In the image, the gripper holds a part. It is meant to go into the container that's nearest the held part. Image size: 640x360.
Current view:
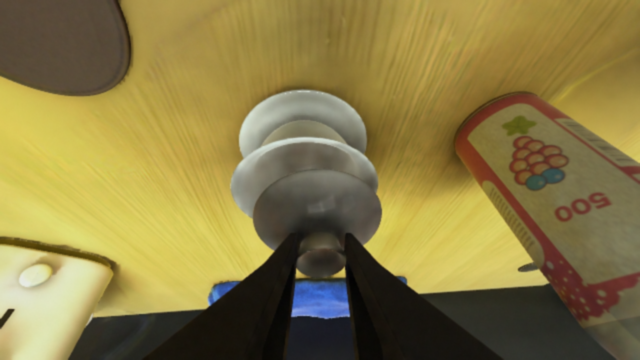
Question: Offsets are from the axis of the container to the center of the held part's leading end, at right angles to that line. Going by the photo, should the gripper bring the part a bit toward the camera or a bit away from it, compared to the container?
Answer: A bit toward the camera, 5.9 mm.

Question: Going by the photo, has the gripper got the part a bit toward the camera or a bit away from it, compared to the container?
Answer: A bit away from the camera, 5.9 mm.

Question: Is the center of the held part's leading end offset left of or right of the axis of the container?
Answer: right

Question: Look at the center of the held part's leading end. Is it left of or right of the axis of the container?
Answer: right

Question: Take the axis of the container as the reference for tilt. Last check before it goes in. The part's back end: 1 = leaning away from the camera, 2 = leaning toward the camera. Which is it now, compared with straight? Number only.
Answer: 2

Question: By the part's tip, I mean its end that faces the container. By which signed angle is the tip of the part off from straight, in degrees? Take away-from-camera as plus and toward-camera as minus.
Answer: +11.5°
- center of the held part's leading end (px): (318, 220)
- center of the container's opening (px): (306, 195)
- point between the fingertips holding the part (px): (320, 242)
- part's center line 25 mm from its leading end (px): (320, 257)
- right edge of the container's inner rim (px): (372, 191)
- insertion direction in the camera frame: [-0.08, -0.74, 0.67]
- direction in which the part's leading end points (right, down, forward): [-0.06, -0.59, 0.80]

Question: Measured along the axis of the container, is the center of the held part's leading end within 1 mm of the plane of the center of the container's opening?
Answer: no
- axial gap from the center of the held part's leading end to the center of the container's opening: 14.5 mm
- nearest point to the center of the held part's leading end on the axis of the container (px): (306, 215)
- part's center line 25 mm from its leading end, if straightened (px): (321, 262)
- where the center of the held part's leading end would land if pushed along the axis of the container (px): (316, 200)
